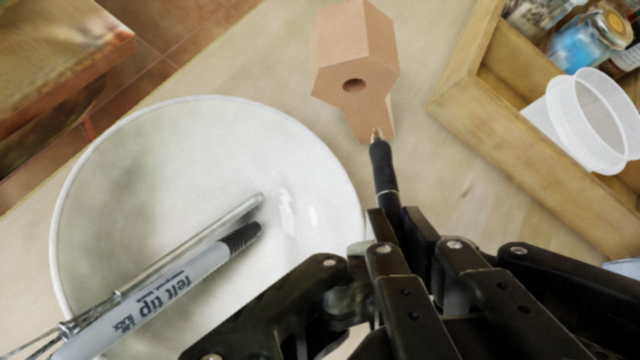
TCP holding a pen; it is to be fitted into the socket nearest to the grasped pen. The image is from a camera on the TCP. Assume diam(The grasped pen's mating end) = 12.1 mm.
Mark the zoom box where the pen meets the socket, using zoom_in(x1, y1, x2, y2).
zoom_in(240, 0, 440, 200)
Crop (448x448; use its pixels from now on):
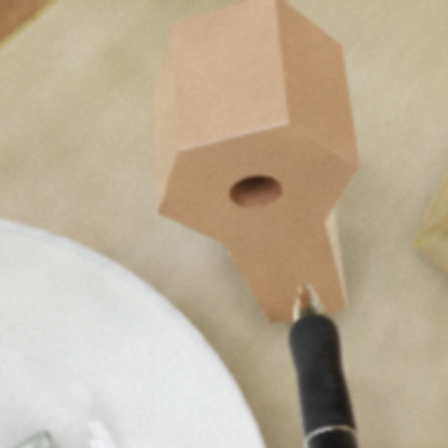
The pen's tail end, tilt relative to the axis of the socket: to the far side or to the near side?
Near side
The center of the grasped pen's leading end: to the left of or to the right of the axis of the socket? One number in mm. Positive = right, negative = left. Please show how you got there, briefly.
Leading end at (304, 286), socket at (255, 192)
Gap along the axis ≈ 30.6 mm
Pushed straight in, it lands at (292, 182)
Its miss has a component of 37.8 px right
Scale that way ≈ 3.89 px/mm
Offset = 37.8 / 3.89 = 9.7 mm
Answer: 9.7
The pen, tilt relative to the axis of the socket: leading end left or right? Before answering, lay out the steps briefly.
Leading end at (304, 286)
30 mm back along its center line: (321, 381)
If it were straight, that would be at (317, 400)
The difference has a component of 4.8 px right
At about 4.47 px/mm, that's 4.8 / 4.47 = 1.1 mm
Its tail end leans asin(1.1 / 30) = 2° that way, so its leading end points left
Answer: Left
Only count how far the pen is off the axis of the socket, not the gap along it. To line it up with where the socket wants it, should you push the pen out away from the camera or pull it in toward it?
Push out
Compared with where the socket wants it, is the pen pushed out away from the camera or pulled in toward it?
Pulled in
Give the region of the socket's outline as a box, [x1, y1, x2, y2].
[229, 175, 282, 207]
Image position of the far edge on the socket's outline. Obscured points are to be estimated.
(257, 207)
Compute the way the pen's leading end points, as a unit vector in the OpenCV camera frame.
[-0.03, -0.79, 0.61]
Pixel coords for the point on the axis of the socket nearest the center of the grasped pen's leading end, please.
(265, 295)
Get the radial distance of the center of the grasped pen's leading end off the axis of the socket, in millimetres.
9.9
